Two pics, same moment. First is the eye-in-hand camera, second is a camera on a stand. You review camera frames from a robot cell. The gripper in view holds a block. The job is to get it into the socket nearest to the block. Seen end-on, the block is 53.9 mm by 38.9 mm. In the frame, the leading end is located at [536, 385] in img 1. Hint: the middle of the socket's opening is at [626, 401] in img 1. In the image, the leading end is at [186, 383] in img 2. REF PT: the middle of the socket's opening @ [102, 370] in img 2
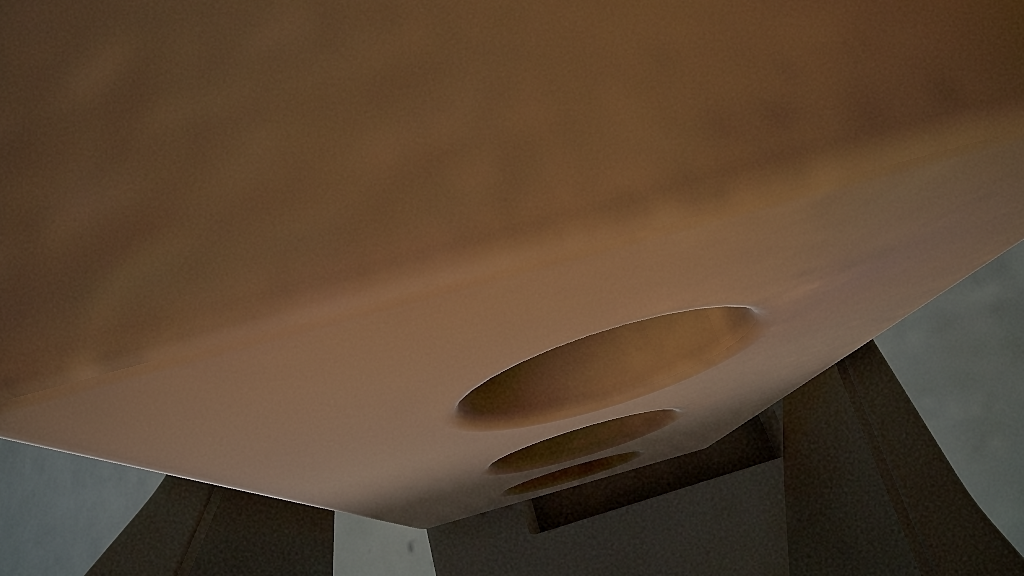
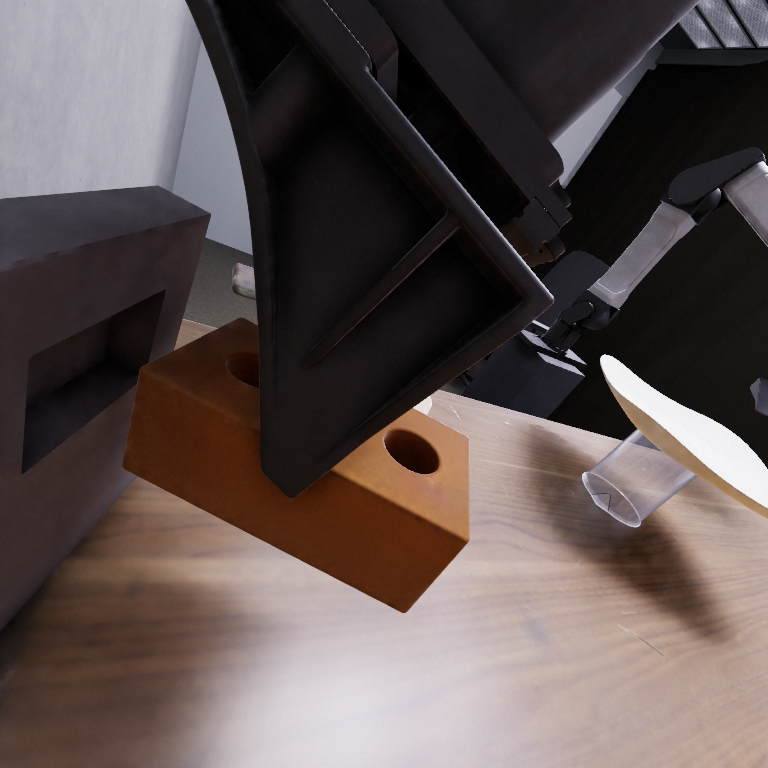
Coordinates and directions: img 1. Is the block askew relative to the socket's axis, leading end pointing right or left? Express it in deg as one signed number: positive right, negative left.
-9
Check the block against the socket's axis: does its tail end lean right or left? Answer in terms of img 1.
right
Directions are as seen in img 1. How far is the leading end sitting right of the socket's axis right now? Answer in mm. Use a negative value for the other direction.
-16
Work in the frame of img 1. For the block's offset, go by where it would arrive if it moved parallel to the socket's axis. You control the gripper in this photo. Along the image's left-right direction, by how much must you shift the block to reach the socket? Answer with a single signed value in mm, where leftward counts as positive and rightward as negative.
-16 mm
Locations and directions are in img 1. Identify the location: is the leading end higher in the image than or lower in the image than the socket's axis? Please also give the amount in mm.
0 mm
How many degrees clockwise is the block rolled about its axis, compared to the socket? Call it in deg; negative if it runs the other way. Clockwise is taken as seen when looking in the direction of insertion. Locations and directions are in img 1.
1
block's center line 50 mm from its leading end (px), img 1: [533, 284]
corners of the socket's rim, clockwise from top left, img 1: [481, 356], [714, 278], [793, 453], [530, 536]
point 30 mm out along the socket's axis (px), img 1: [619, 363]
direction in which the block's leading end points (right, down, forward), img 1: [0.04, 0.38, 0.93]
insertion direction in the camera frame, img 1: [0.19, 0.37, 0.91]
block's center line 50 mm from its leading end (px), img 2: [313, 450]
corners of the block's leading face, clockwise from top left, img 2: [136, 367], [241, 315], [217, 392], [118, 467]
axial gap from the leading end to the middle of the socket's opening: 19 mm
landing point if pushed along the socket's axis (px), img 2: [132, 358]
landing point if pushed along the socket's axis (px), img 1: [550, 406]
